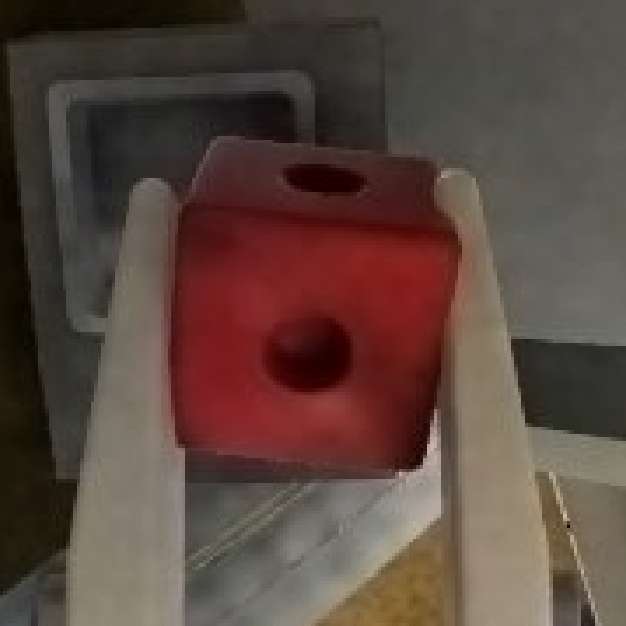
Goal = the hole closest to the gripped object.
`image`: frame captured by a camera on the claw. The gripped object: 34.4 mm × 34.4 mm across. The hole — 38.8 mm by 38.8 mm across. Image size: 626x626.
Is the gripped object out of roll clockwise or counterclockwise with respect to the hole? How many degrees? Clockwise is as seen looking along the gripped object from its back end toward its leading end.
clockwise, 9°
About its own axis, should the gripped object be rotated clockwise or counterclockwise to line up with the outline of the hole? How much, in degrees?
counterclockwise, 9°
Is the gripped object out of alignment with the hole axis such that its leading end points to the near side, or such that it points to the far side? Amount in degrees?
near side, 5°
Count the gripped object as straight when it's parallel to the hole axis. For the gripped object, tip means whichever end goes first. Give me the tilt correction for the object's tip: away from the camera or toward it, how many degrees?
Away from the camera, 5°
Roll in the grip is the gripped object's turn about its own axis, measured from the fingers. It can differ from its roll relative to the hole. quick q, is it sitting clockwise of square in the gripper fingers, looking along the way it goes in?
yes
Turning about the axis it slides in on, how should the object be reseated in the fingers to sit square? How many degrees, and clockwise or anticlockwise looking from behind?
9 degrees anticlockwise
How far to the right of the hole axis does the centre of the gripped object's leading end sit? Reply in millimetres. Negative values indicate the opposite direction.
21.8
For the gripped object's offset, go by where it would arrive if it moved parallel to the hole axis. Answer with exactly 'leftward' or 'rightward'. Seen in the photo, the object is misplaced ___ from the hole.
rightward
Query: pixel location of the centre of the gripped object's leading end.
(314, 250)
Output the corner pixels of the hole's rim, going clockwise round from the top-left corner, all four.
(65, 100), (293, 90), (305, 313), (85, 317)
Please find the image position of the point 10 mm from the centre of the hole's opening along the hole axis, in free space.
(175, 224)
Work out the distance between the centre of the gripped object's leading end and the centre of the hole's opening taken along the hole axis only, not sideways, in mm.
14.6 mm
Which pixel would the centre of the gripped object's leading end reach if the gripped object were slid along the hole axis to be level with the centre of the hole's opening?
(316, 225)
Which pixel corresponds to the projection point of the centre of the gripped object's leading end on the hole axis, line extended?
(171, 231)
